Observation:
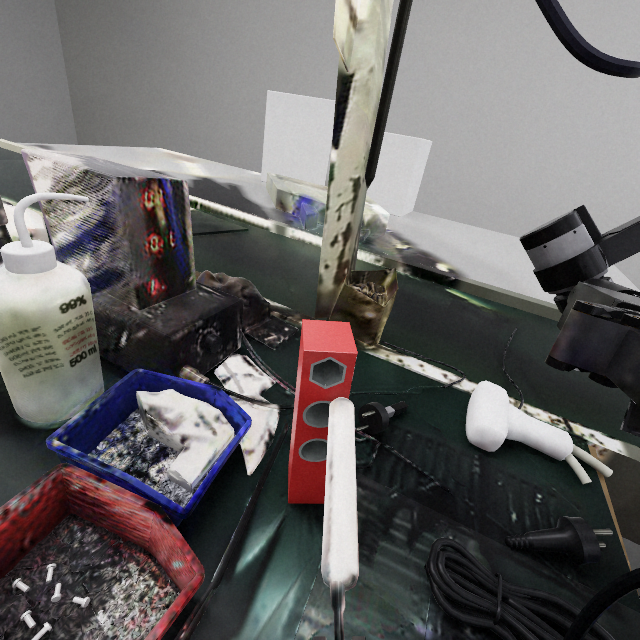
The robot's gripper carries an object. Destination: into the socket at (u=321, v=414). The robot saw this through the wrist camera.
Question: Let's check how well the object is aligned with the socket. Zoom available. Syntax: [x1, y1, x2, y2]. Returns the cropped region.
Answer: [280, 390, 400, 510]
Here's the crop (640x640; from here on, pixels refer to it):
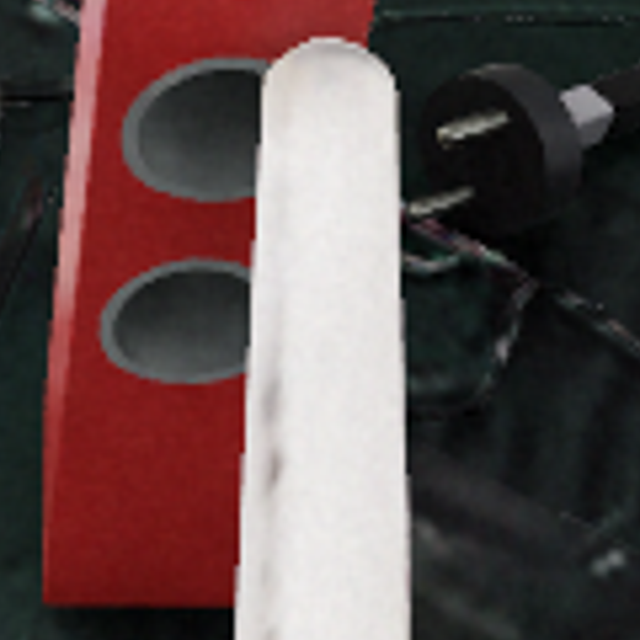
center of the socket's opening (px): [221, 133]
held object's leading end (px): [328, 75]
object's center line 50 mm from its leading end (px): [328, 417]
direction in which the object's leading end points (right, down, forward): [0.05, -0.52, 0.85]
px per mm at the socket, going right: 7.6
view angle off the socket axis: 45.5 degrees
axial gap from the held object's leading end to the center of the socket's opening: 1 mm
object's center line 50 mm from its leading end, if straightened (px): [384, 410]
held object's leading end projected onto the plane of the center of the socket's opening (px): [327, 71]

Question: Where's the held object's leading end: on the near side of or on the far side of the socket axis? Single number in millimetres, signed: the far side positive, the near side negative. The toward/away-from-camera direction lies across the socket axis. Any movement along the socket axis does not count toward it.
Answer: -8

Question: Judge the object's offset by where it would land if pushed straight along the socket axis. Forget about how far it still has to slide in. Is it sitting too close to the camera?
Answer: Yes

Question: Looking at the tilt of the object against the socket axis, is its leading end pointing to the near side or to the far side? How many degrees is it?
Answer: near side, 0.5 degrees

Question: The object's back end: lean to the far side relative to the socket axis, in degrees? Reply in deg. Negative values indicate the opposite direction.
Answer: +0.5

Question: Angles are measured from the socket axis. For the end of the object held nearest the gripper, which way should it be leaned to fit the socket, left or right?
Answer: right

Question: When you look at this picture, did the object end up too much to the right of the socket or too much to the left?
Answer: right

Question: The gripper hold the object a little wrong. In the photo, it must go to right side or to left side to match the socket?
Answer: Left side
